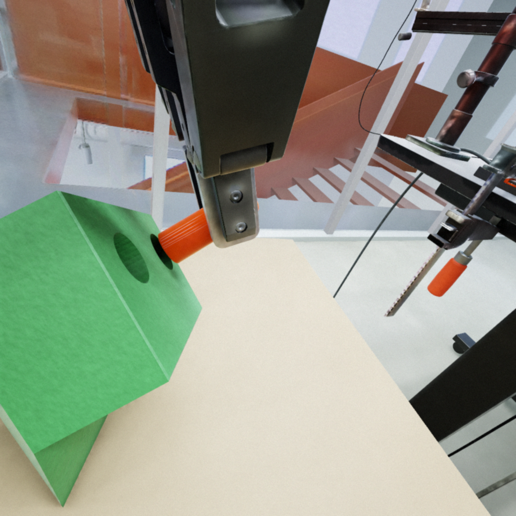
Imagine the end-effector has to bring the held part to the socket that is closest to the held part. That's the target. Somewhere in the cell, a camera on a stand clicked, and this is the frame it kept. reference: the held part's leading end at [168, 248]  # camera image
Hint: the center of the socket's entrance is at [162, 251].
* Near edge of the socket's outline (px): [157, 254]
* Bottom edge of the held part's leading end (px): [178, 263]
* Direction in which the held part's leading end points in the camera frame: [-0.86, 0.51, 0.00]
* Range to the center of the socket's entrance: 14.2 cm
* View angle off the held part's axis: 76°
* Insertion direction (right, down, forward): [-0.88, 0.46, -0.04]
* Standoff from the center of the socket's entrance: 3.2 mm
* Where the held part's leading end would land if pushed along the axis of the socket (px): [162, 252]
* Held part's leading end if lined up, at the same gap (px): [168, 248]
